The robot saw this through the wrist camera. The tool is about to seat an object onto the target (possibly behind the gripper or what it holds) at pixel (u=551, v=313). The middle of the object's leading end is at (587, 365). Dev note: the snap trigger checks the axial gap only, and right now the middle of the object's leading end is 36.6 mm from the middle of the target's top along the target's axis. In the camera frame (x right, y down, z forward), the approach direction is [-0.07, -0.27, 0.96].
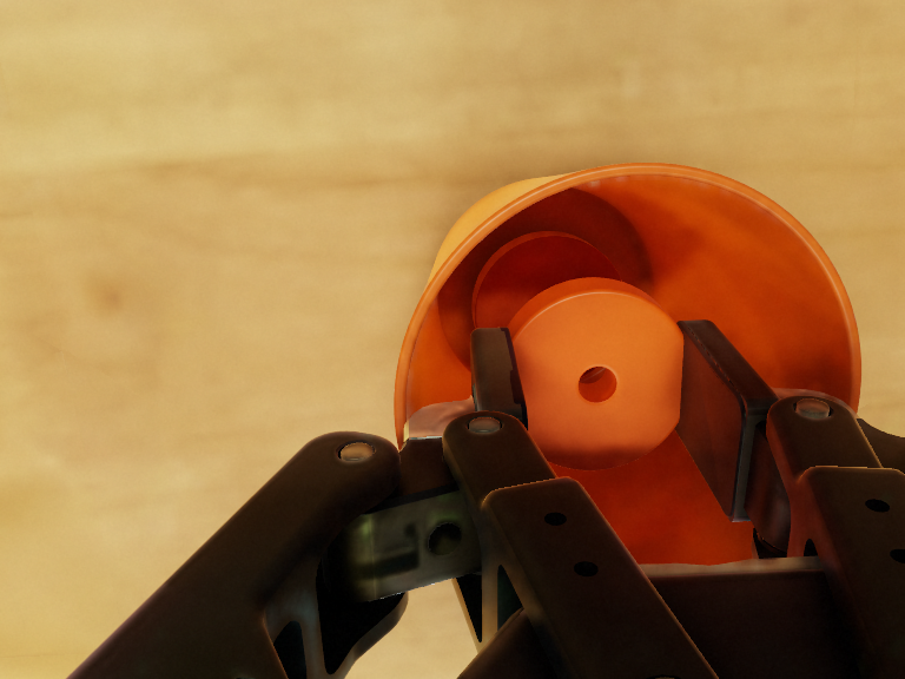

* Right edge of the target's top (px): (628, 311)
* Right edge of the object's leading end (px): (678, 364)
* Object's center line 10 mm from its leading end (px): (596, 384)
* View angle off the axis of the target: 17 degrees
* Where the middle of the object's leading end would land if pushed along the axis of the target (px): (553, 320)
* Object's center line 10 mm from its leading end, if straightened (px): (598, 381)
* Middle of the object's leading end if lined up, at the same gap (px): (584, 357)

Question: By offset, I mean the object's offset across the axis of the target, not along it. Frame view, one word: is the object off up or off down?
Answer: down

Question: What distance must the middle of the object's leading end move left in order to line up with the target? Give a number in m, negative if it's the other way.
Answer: 0.001

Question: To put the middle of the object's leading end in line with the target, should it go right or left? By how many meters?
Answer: Left, 0.001 m

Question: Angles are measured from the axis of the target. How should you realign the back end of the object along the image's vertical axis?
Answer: Tilt it up
